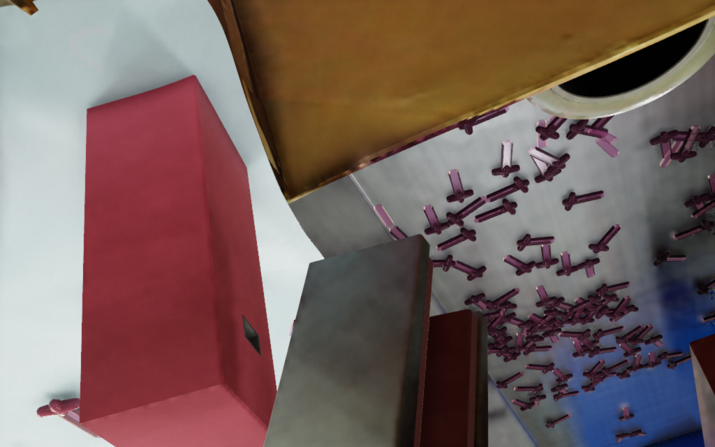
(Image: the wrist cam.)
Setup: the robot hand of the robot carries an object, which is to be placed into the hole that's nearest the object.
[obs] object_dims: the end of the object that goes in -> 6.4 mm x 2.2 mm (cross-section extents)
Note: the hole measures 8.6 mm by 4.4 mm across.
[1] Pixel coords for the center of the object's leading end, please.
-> [293, 334]

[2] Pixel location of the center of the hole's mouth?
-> [251, 336]

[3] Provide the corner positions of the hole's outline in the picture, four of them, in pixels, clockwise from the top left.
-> [244, 318], [257, 335], [259, 353], [246, 336]

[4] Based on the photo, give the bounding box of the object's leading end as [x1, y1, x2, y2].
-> [285, 323, 301, 345]

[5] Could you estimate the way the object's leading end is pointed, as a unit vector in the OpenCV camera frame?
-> [-0.86, 0.28, 0.42]

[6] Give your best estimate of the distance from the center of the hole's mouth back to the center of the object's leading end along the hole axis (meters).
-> 0.0087 m

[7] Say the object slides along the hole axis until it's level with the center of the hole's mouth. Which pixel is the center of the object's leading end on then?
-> [254, 345]

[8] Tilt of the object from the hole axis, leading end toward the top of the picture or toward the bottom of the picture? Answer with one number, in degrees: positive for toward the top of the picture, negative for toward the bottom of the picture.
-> 0

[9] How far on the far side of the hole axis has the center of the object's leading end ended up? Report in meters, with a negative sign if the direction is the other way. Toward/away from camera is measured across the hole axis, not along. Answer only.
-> 0.0000

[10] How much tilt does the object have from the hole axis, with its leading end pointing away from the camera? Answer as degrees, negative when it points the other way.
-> 20

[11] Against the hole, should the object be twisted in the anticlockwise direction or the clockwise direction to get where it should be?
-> anticlockwise

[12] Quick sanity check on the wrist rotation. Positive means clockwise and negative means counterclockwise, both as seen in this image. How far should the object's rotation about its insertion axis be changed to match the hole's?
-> -11°
